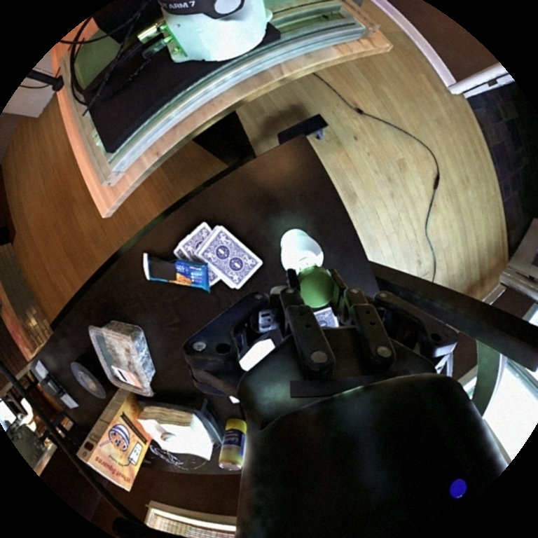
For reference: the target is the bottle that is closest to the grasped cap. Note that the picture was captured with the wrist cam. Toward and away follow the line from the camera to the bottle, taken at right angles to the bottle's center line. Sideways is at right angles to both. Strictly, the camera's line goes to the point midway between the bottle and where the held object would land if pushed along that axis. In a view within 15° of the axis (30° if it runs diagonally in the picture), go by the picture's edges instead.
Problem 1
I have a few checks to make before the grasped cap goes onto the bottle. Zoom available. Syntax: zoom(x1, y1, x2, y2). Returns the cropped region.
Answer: zoom(250, 210, 350, 310)
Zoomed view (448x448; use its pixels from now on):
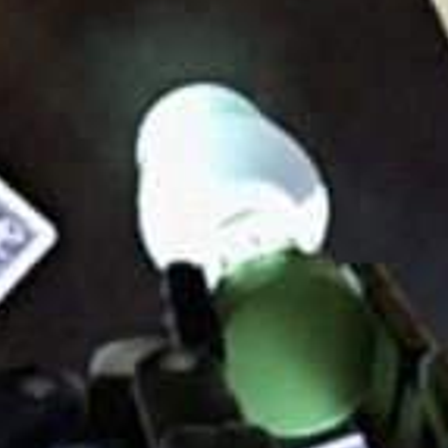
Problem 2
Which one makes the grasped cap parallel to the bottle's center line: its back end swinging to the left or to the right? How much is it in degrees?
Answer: 0°
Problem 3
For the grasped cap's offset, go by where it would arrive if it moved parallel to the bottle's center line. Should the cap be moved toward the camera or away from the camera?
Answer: away from the camera
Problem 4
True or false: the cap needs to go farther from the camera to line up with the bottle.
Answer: True
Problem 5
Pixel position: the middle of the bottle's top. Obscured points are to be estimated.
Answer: (273, 297)
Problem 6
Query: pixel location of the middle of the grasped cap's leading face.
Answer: (281, 324)
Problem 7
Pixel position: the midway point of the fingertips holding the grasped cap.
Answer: (271, 311)
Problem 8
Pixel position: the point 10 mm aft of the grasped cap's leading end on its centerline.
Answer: (291, 346)
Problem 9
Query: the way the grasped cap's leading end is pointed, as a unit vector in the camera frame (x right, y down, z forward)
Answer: [0.03, -0.29, 0.96]
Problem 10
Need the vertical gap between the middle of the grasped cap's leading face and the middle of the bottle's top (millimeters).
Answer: 24
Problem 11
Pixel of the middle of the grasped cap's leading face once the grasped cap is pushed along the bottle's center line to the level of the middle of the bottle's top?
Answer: (261, 280)
